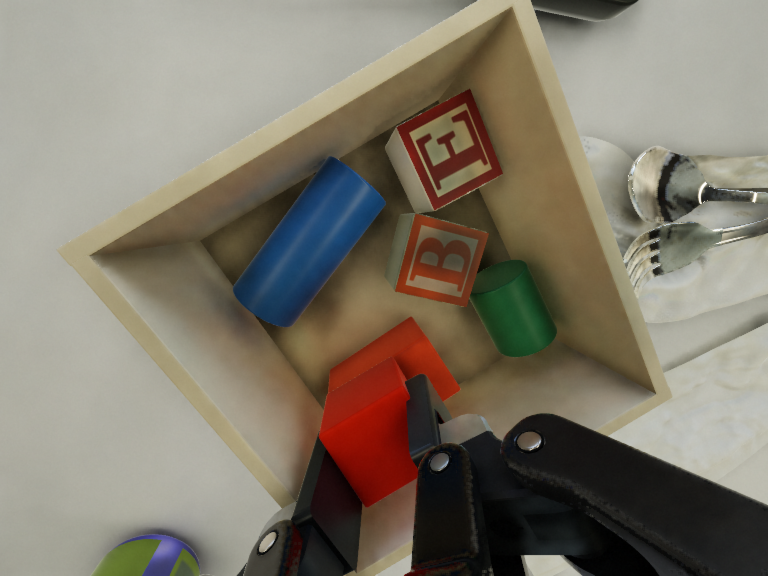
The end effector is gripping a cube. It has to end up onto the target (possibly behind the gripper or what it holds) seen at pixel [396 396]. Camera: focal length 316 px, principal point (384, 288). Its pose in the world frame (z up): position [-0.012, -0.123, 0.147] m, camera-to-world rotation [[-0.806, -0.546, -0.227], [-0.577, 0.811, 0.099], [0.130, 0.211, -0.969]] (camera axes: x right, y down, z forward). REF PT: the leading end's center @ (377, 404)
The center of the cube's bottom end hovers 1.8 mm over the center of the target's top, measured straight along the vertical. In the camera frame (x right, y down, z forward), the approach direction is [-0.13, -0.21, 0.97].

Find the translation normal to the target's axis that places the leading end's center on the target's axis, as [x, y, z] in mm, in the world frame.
[-5.5, -5.8, 0.0]
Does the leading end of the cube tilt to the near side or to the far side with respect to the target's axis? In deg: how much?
Far side, 6°
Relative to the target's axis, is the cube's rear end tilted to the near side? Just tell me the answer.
Yes
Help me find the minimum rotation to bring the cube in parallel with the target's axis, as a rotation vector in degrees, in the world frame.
[-3, -5, 0]
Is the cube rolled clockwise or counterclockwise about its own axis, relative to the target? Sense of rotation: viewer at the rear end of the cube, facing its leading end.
Clockwise
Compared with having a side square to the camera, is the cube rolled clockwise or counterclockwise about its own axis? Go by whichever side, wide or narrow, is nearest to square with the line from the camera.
Counterclockwise
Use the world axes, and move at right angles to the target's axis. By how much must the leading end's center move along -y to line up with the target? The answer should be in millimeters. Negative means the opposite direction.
+5.8
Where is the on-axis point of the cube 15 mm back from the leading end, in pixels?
(380, 424)
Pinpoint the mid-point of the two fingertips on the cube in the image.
(385, 422)
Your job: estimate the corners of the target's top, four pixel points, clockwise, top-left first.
(326, 403), (427, 336), (462, 390), (367, 453)
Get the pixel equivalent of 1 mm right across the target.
2.5
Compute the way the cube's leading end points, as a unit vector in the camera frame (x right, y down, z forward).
[-0.09, -0.12, 0.99]
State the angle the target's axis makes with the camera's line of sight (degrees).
33°
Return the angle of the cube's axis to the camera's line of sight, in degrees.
27°
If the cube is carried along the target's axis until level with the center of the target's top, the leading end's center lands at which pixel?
(377, 401)
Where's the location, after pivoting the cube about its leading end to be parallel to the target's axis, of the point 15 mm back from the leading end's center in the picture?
(382, 428)
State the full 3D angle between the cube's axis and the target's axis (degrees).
6°
